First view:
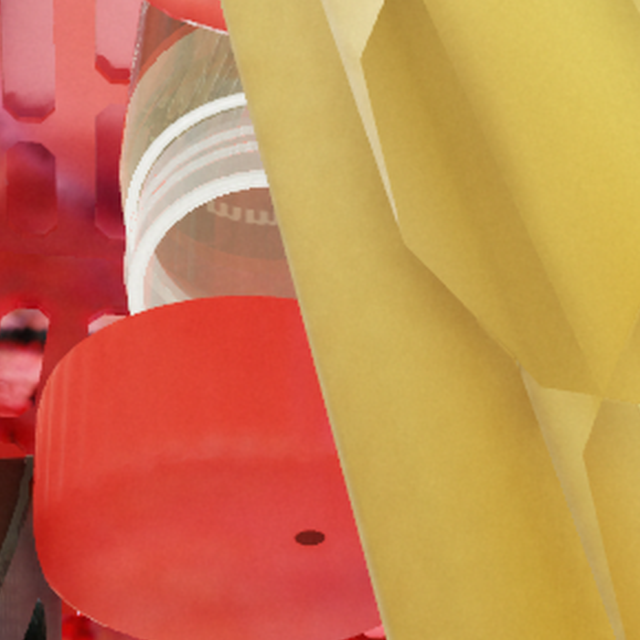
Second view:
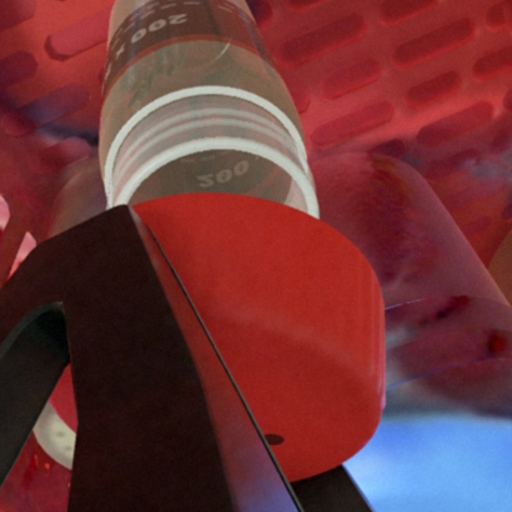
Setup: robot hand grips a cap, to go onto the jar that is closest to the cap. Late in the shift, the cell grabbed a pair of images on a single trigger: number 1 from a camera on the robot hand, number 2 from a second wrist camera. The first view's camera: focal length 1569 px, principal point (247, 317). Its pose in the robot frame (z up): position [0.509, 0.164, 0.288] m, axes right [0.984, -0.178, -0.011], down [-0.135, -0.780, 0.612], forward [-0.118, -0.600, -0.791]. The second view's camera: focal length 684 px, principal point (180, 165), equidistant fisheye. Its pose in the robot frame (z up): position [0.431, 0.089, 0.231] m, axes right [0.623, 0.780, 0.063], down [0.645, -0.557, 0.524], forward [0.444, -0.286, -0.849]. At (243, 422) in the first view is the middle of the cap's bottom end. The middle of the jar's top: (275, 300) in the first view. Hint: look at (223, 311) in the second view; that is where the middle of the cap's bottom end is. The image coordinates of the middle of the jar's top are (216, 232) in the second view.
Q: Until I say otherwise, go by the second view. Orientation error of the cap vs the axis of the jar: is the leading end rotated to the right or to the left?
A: Right
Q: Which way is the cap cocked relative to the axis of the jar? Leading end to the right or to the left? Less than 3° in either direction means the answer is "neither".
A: Right
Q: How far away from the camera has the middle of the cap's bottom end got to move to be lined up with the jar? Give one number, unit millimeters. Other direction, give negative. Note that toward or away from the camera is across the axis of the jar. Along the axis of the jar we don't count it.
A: 3.3
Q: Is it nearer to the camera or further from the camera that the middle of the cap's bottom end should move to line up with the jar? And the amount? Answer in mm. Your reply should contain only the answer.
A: Further, 3.3 mm
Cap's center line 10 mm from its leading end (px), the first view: (243, 504)
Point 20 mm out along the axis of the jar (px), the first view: (276, 414)
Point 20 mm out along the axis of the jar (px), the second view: (231, 319)
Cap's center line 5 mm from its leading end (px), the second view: (219, 341)
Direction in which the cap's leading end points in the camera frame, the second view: [0.15, -0.62, 0.77]
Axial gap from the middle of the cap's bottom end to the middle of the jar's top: 21.7 mm
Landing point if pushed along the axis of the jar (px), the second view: (208, 217)
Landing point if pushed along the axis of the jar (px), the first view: (245, 298)
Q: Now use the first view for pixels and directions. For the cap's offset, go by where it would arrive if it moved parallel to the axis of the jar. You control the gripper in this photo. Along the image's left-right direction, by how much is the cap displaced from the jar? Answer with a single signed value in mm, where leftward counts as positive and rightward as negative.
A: +3.5 mm
